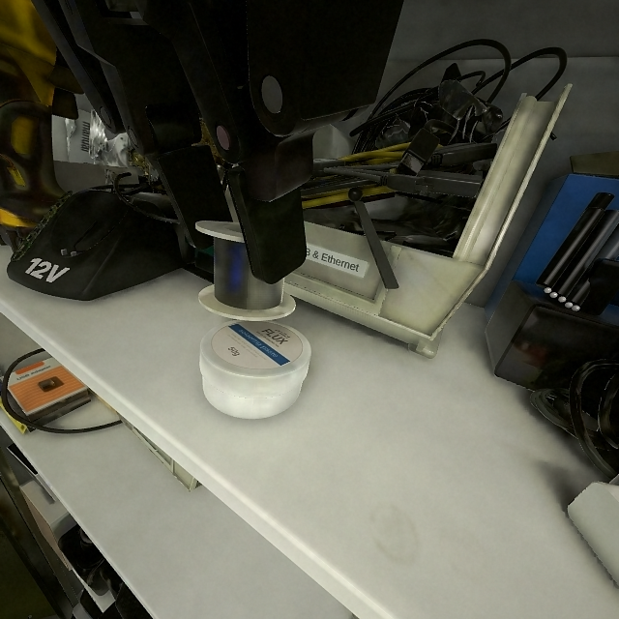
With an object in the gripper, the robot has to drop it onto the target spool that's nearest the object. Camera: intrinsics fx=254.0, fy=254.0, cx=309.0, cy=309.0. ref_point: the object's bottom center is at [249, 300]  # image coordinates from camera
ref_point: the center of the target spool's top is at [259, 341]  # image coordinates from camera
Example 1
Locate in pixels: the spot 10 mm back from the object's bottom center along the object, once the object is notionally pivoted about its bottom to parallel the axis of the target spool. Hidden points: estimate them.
[250, 280]
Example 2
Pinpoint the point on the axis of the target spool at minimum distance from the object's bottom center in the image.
[264, 295]
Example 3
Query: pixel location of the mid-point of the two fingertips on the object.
[246, 257]
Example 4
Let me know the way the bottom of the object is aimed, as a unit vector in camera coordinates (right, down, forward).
[-0.17, 0.90, 0.40]
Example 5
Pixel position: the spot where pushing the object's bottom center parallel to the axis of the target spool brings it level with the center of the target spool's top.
[245, 348]
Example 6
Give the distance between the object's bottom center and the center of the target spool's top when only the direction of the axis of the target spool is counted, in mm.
27.8
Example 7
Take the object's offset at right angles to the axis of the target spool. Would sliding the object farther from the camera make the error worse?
No
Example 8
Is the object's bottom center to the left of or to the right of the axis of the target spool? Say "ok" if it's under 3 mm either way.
left
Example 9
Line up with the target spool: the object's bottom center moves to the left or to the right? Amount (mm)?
7.0 mm right
